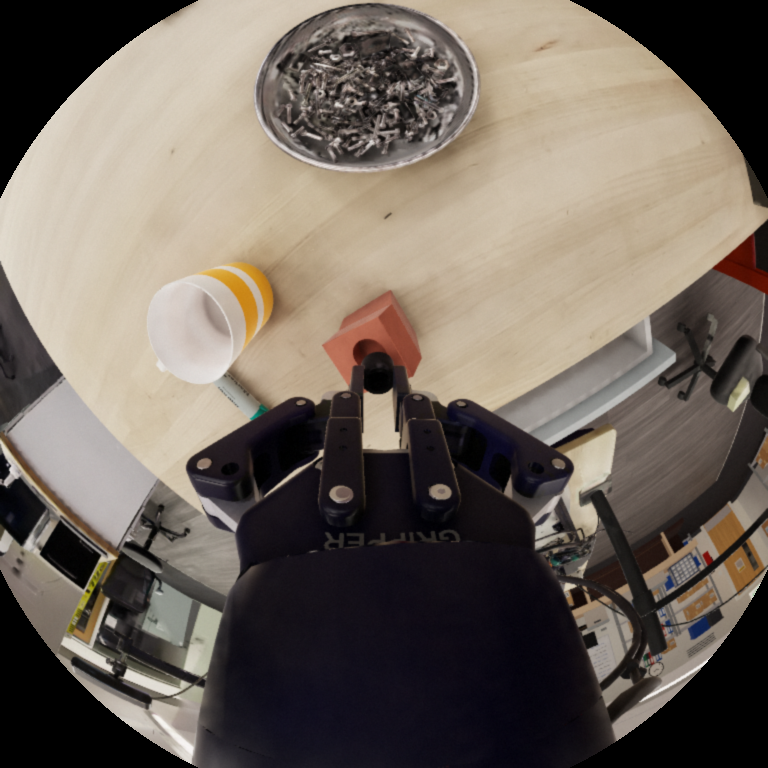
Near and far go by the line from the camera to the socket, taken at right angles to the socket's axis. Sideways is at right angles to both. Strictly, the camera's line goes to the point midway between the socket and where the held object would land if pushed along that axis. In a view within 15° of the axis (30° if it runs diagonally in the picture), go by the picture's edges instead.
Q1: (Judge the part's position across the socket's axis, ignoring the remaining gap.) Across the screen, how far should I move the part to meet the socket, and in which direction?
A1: 7.7 mm to the left
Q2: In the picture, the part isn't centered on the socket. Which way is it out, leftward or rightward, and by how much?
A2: Rightward, 7.7 mm
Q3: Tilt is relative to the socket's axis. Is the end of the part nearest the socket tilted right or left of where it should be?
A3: left
